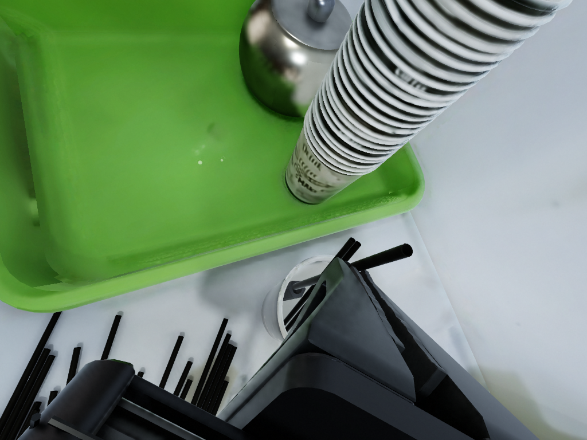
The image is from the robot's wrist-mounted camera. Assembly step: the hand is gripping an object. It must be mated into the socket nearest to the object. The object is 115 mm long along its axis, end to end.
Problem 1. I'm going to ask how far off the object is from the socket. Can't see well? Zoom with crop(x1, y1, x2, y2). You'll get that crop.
crop(240, 240, 340, 340)
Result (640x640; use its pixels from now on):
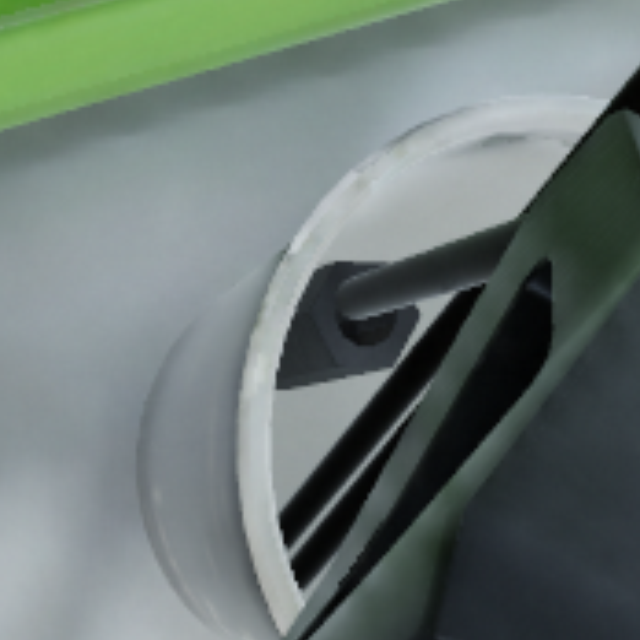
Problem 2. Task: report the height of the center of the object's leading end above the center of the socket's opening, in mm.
24.3
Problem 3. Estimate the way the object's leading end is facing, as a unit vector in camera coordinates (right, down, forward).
[-0.29, 0.30, 0.91]
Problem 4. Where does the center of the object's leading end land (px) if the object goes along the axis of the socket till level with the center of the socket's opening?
(291,319)
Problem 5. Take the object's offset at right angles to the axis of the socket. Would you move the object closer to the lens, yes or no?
No
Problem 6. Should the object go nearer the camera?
No
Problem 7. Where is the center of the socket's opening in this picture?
(366,313)
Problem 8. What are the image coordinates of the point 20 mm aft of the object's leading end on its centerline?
(418,278)
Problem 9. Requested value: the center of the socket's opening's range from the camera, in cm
22.5 cm
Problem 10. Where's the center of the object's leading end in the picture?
(355,298)
